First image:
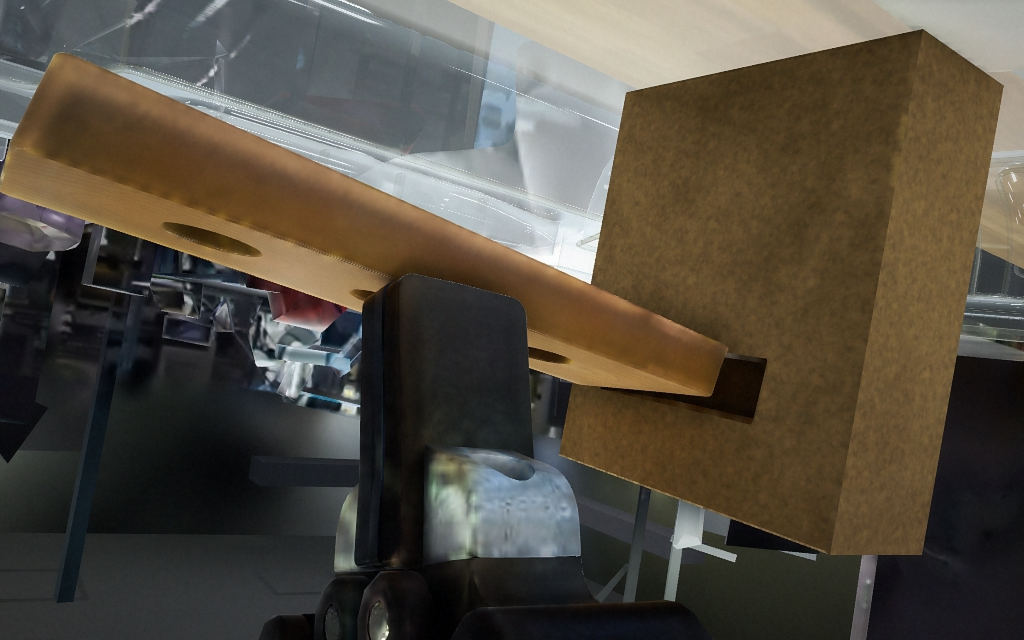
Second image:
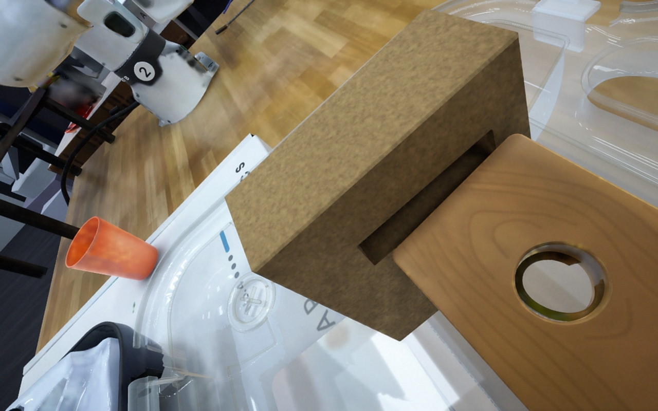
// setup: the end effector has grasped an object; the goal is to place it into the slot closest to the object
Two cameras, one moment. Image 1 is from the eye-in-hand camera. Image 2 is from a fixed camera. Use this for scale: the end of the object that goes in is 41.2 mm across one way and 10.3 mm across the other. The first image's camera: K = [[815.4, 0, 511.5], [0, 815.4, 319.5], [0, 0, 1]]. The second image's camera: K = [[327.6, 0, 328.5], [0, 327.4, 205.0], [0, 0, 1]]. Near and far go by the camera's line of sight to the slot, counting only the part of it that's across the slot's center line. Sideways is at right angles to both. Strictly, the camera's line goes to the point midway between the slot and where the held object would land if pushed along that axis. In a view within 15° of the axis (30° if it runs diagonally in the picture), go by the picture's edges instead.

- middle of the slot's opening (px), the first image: (674, 375)
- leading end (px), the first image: (652, 369)
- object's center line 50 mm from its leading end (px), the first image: (445, 289)
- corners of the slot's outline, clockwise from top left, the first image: (609, 334), (767, 358), (755, 426), (599, 388)
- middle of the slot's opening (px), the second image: (428, 202)
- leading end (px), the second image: (447, 201)
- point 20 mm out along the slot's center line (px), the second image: (489, 256)
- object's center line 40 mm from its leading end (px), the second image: (618, 337)
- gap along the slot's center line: 3.1 mm
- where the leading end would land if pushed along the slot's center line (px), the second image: (439, 194)
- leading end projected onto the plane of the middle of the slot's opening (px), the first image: (663, 371)
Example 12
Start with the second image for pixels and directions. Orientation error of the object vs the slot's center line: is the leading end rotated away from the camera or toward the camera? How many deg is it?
toward, 8.7°
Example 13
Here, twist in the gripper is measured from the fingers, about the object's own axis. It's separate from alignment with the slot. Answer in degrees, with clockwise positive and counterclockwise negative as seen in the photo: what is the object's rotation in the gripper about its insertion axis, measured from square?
+17.0°
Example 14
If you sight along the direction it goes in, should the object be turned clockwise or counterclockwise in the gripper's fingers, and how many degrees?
Counterclockwise, 17.0 degrees
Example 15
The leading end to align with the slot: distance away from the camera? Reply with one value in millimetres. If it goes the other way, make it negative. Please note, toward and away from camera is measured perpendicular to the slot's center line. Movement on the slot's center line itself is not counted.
-0.8
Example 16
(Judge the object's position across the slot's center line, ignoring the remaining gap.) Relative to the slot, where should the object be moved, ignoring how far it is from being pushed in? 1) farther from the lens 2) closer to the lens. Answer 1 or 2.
2
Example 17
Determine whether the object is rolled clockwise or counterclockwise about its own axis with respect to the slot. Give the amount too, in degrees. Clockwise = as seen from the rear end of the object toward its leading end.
counterclockwise, 5.1°
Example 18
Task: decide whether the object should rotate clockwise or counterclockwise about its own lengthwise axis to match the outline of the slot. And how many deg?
clockwise, 5.1°
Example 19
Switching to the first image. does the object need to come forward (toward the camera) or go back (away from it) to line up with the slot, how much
forward, 3.3 mm
